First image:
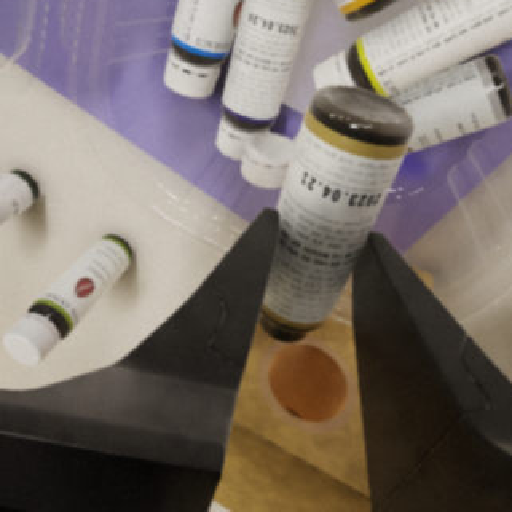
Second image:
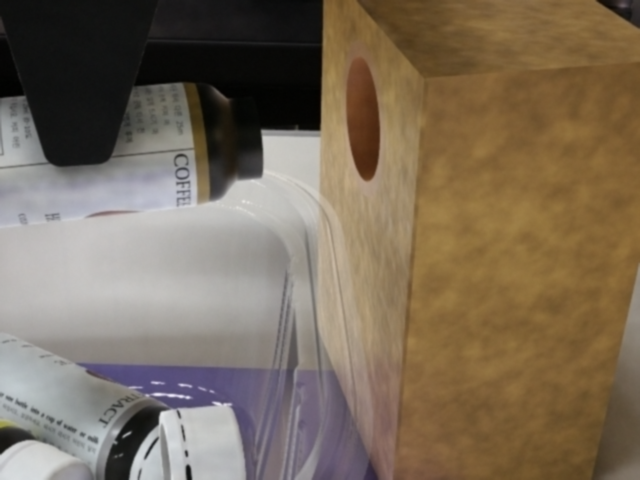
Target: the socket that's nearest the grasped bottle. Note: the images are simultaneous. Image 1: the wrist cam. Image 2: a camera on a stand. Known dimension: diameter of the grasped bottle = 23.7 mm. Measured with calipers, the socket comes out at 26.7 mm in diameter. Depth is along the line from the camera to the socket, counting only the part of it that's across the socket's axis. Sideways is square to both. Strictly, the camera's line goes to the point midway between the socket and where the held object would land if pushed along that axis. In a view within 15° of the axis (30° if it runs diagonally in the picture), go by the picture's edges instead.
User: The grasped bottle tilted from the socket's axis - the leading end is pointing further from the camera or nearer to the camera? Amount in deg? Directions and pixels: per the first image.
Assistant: nearer, 1°
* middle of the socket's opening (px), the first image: (307,379)
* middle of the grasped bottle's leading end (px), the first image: (284,319)
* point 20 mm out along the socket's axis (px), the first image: (325,341)
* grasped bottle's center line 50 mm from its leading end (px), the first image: (337,179)
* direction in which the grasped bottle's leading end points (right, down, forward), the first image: [-0.23, 0.84, 0.50]
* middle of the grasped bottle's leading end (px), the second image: (256,138)
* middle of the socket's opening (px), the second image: (362,119)
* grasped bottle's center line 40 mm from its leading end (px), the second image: (44,158)
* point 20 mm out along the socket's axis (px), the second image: (270,126)
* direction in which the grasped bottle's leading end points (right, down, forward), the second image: [0.97, -0.12, 0.19]
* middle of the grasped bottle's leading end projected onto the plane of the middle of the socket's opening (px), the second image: (381,127)
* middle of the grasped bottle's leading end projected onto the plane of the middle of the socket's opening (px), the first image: (265,370)
